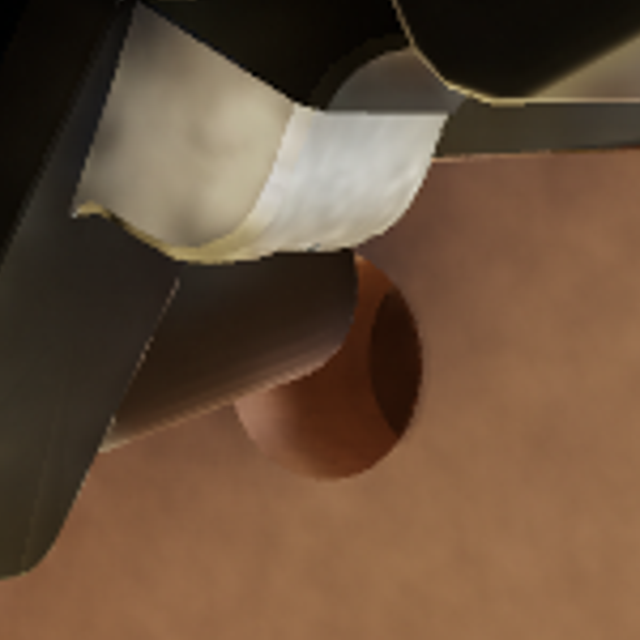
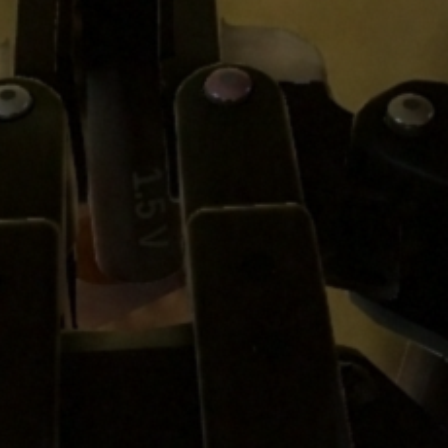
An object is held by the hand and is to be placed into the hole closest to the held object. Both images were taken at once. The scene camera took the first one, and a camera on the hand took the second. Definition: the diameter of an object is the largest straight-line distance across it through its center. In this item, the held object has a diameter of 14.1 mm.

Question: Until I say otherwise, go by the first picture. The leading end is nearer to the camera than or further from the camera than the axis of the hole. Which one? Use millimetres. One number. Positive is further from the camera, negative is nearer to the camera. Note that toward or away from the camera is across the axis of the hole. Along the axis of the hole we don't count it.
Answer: +3
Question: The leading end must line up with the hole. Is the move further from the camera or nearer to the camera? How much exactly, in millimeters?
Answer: 3 mm nearer
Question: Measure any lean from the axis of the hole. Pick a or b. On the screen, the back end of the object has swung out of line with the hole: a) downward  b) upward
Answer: a
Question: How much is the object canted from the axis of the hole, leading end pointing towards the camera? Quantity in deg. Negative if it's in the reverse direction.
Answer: 0
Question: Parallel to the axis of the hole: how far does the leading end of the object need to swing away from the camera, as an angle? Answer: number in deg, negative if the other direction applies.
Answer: 0
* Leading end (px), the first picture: [282, 268]
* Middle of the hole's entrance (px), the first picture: [323, 364]
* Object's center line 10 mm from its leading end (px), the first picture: [196, 297]
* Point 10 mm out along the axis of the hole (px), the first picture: [236, 368]
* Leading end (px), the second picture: [143, 263]
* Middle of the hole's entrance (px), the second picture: [106, 248]
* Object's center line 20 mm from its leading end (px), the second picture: [133, 152]
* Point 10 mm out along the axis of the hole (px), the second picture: [107, 201]
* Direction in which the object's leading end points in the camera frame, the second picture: [0.05, 0.86, 0.51]
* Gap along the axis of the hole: 1 mm
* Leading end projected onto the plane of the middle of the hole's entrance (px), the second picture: [143, 267]
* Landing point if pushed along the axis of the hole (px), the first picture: [289, 268]
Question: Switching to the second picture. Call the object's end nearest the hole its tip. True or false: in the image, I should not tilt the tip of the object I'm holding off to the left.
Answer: False
